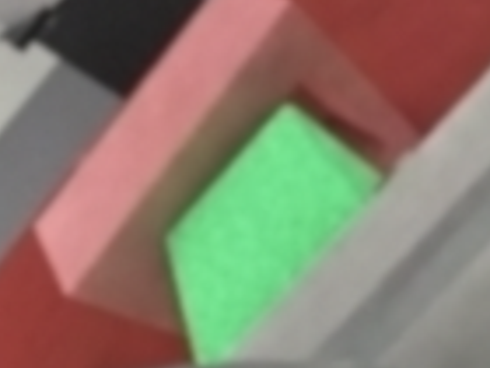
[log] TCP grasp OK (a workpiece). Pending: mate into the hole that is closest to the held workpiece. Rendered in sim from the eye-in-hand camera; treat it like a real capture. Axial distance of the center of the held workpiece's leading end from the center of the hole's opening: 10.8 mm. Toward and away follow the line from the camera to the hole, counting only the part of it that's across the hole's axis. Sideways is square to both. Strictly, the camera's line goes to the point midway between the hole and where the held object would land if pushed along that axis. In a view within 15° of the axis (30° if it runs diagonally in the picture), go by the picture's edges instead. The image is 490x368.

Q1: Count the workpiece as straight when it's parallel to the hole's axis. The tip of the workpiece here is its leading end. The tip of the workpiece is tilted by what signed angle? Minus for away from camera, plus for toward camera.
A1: -10°
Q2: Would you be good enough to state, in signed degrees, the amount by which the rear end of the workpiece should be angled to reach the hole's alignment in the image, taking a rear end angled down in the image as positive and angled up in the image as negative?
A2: -12°
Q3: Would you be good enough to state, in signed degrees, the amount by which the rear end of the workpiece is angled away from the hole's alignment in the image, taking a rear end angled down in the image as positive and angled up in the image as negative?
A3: +12°
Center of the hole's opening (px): (304, 175)
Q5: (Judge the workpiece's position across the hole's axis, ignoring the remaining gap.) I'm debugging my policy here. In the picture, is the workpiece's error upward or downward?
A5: Downward
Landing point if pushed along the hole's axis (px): (268, 195)
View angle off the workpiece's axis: 41 degrees
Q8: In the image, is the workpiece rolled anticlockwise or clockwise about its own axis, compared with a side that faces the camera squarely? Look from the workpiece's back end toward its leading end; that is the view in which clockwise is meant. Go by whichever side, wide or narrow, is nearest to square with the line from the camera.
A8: Anticlockwise
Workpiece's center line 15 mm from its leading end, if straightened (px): (314, 235)
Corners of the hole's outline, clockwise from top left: (308, 67), (388, 144), (300, 267), (200, 212)
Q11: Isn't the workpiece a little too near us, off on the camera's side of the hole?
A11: Yes
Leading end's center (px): (286, 210)
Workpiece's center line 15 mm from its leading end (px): (303, 239)
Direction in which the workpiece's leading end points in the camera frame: [-0.31, -0.38, 0.87]
